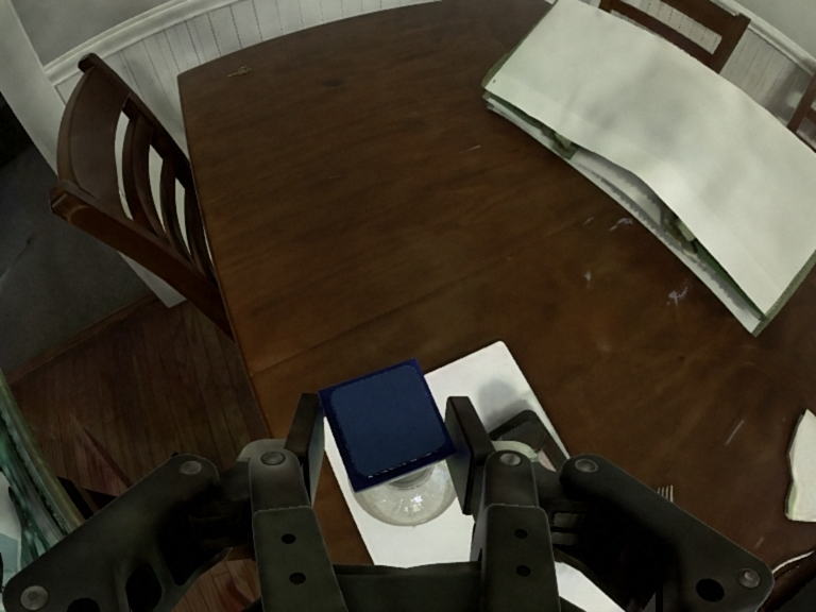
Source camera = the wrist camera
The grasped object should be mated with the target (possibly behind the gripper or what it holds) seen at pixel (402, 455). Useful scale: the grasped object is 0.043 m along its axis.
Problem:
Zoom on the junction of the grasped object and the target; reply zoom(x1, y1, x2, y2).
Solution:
zoom(280, 320, 450, 490)
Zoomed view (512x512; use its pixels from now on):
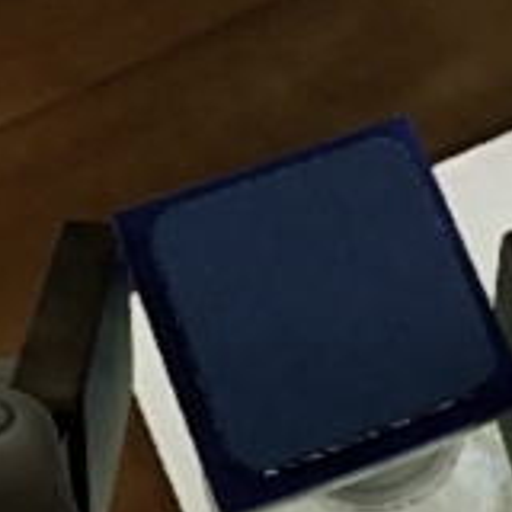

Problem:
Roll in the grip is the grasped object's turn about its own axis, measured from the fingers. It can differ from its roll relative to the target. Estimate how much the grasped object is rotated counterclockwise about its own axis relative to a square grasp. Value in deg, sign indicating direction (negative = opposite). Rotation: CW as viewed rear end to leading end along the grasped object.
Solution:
21

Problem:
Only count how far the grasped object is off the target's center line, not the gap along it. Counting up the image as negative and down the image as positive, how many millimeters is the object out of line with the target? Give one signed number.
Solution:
-2.0 mm

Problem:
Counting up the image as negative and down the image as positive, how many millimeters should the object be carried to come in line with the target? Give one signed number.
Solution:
+2.0 mm

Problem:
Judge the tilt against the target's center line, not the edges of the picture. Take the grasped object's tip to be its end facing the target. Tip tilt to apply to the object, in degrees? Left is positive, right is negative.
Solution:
-7°

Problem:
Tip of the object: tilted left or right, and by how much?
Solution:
Left by 7°

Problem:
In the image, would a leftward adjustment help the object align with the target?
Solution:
No

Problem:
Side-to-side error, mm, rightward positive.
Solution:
-7.5 mm

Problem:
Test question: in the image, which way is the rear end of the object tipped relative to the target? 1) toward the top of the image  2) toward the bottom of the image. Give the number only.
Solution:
2

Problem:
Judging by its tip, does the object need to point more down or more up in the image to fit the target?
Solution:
down

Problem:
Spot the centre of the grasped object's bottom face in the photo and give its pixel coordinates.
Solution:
(302, 366)

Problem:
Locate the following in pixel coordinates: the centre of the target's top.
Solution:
(367, 409)

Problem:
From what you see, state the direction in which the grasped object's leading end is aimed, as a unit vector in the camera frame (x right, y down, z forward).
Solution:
[-0.10, 0.45, 0.88]

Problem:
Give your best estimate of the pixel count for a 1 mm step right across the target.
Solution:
7.0

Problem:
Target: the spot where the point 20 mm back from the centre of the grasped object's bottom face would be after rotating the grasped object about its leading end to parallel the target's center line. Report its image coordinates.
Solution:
(288, 333)

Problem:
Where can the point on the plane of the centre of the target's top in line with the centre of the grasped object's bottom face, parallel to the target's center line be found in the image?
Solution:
(314, 396)

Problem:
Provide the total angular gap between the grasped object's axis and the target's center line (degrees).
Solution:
7°

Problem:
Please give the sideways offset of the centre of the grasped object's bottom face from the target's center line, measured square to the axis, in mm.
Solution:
7.7 mm
